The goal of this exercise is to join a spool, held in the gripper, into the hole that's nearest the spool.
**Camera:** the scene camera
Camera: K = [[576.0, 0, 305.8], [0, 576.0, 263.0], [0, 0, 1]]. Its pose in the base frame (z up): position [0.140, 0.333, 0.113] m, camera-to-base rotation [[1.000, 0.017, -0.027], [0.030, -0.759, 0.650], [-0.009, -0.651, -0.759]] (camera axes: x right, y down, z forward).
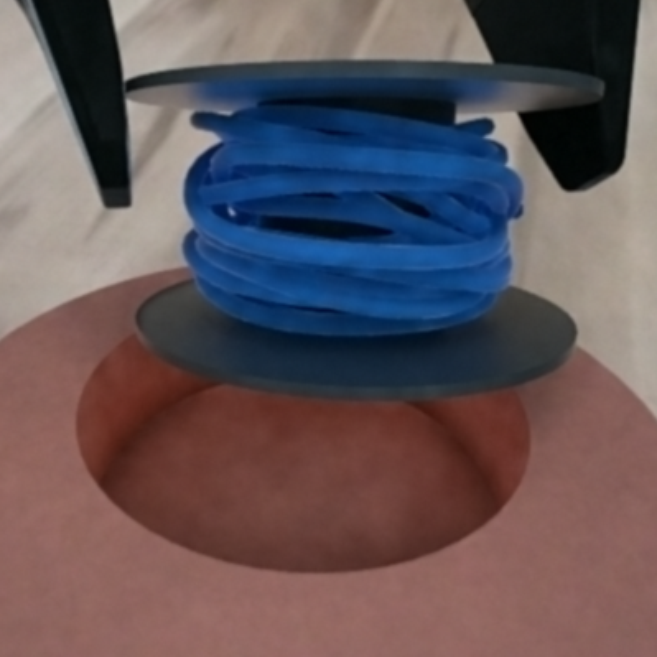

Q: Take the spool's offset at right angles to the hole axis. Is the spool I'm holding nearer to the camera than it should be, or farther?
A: It's farther than it should be.

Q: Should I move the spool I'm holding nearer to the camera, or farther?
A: I should move it nearer.

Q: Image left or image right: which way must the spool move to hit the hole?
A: Image left

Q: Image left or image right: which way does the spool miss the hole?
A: Image right

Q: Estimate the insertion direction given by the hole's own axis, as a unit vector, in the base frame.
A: [-0.04, -0.46, -0.89]

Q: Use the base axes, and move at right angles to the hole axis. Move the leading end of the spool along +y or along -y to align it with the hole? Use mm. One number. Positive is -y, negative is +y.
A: 5.7

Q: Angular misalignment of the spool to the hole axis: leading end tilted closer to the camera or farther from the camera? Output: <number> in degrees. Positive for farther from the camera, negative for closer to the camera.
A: -11

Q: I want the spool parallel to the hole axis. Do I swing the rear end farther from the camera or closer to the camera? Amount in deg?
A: Closer, 11°

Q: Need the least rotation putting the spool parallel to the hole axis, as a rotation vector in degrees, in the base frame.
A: [11, 2, -2]

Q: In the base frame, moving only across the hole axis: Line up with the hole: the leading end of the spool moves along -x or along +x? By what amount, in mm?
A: -x, 7.1 mm

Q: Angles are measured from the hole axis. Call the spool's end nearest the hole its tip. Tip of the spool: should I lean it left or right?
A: Left.
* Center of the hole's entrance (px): (305, 385)
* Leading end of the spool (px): (350, 312)
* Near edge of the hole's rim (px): (280, 571)
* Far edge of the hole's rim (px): (316, 294)
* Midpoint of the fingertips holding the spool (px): (371, 198)
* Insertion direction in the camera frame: [-0.05, 0.92, 0.38]
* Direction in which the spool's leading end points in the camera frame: [-0.01, 0.98, 0.20]
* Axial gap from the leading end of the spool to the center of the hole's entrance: 10.9 mm
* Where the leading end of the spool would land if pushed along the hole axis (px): (345, 366)
